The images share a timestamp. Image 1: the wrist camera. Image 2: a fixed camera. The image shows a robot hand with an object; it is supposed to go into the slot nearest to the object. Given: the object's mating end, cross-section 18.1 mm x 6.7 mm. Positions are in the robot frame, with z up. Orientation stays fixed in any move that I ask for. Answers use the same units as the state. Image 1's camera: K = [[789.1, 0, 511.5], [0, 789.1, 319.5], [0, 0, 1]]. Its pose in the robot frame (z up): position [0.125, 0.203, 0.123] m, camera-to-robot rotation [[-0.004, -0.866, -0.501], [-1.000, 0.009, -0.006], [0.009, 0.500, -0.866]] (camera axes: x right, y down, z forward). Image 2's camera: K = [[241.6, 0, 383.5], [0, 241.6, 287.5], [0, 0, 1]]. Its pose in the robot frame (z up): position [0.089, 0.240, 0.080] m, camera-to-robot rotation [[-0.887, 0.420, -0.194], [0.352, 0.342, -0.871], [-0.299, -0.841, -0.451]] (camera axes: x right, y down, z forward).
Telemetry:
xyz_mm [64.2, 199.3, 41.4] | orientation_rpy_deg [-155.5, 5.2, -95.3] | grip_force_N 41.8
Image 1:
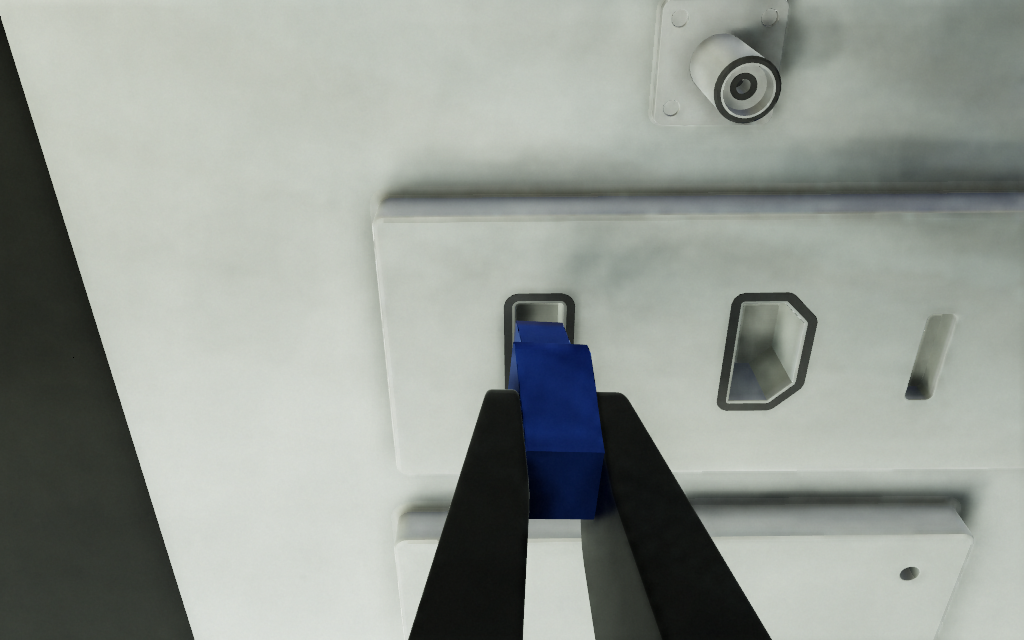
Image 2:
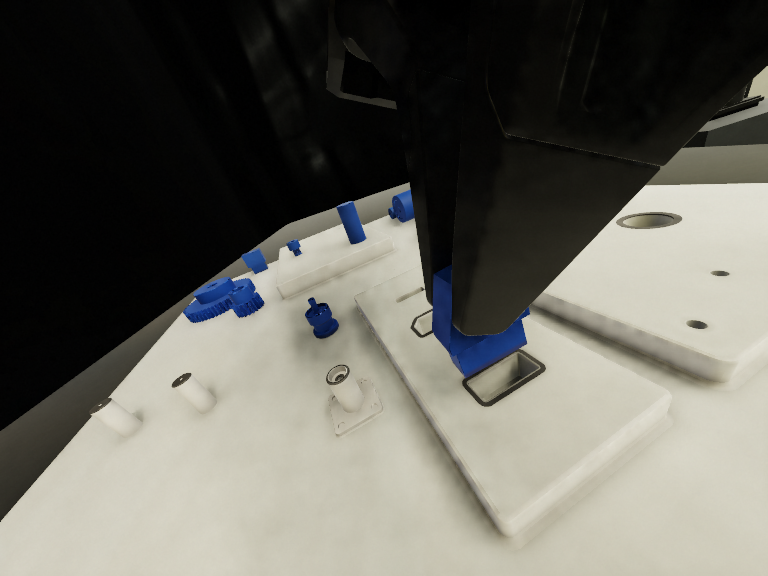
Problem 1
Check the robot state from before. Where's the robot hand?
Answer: [64.2, 199.3, 41.4]
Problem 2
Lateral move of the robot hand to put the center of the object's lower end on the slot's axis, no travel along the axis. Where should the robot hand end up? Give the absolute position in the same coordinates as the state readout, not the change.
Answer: [59.4, 197.8, 41.4]
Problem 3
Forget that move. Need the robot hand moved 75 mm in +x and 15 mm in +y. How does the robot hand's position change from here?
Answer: [75.0, 15.0, 0.0]
